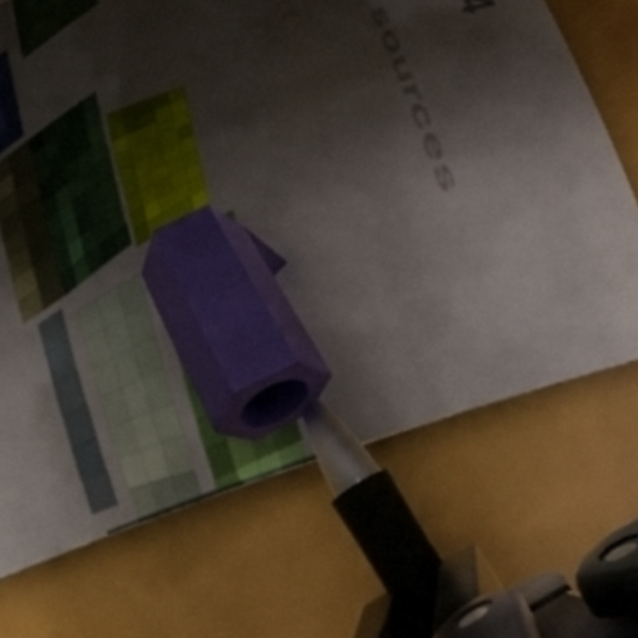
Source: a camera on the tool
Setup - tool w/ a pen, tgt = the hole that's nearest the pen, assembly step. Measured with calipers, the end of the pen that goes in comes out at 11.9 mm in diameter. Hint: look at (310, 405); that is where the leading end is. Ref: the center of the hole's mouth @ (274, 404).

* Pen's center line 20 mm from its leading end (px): (368, 500)
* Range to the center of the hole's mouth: 11.8 cm
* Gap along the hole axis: 1.3 mm
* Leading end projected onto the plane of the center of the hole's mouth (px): (306, 399)
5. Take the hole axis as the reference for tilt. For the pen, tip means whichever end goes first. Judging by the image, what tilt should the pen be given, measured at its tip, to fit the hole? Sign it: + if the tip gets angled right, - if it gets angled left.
2°
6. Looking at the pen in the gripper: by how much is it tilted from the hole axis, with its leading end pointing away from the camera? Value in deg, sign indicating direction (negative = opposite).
-14
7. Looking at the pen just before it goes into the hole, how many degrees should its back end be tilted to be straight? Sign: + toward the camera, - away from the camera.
+14°
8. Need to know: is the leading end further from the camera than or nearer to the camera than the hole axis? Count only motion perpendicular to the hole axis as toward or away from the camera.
Further
